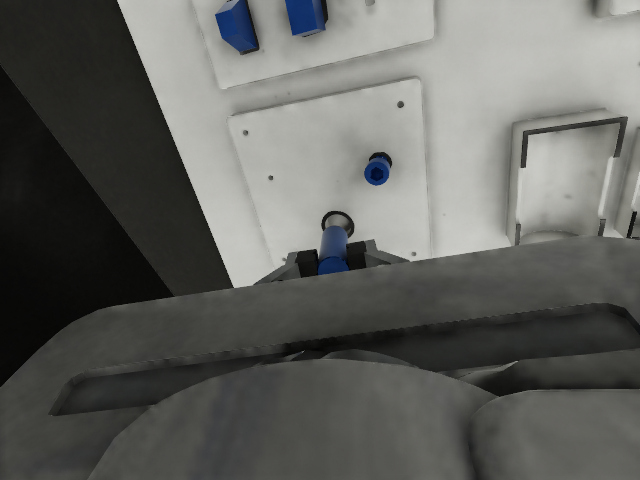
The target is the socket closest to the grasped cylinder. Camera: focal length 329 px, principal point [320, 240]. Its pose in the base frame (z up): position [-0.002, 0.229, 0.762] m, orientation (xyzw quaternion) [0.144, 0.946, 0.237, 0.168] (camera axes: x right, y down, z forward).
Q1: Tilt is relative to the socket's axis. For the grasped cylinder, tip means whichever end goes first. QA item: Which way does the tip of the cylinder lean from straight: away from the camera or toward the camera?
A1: The tip leans 15° away from the camera.
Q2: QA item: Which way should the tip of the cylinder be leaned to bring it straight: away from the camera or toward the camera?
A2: The tip should be leaned 15° toward the camera.
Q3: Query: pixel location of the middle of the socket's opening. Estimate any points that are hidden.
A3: [337, 226]
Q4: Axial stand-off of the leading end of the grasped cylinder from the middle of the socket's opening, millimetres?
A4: 11 mm
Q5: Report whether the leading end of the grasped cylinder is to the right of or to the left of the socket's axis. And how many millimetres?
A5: Right, 1 mm
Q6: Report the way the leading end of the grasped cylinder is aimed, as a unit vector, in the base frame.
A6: [0.25, 0.12, -0.96]
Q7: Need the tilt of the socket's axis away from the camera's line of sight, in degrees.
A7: 30 degrees
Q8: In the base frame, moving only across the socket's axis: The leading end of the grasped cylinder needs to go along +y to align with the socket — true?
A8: No
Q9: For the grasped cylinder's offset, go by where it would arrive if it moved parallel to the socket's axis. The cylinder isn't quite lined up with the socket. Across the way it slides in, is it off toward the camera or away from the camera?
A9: away
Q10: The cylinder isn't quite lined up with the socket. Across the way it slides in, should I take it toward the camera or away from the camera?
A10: toward
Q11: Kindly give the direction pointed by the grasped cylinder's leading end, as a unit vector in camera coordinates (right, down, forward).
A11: [0.06, -0.33, 0.94]
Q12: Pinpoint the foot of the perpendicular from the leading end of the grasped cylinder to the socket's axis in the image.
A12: [334, 234]
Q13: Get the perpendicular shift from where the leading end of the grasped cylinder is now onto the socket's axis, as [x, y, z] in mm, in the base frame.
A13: [-0.6, -2.2, 0.0]
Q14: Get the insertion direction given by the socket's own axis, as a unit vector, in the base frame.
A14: [0.00, 0.00, -1.00]
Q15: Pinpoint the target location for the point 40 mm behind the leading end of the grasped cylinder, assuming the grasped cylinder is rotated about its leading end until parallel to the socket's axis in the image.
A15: [318, 275]
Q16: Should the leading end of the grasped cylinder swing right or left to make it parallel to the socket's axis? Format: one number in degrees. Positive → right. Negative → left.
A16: 7
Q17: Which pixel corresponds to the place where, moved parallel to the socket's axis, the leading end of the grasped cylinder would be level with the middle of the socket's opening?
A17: [338, 229]
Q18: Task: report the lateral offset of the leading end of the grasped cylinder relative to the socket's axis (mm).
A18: 2 mm
